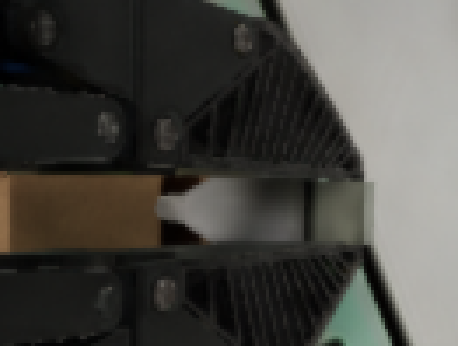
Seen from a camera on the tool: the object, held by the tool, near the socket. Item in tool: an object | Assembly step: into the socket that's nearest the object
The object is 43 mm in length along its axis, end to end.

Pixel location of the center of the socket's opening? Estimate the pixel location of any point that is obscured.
[181, 216]
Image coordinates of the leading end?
[163, 207]
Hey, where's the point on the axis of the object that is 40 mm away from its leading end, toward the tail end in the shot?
[354, 212]
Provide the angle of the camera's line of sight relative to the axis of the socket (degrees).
50°
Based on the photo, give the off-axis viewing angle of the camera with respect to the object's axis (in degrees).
55°
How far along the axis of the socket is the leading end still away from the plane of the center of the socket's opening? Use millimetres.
3.6 mm
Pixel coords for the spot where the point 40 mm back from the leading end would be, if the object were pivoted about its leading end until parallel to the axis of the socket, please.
[343, 209]
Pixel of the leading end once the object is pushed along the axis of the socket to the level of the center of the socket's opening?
[148, 207]
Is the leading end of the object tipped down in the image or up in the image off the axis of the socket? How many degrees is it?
up, 1°
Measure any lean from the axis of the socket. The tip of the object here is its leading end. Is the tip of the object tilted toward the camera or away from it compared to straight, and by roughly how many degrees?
Toward the camera, 6°
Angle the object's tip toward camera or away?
away
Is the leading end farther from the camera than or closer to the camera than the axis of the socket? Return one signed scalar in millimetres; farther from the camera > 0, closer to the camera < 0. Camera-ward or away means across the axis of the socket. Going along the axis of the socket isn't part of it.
-9.4
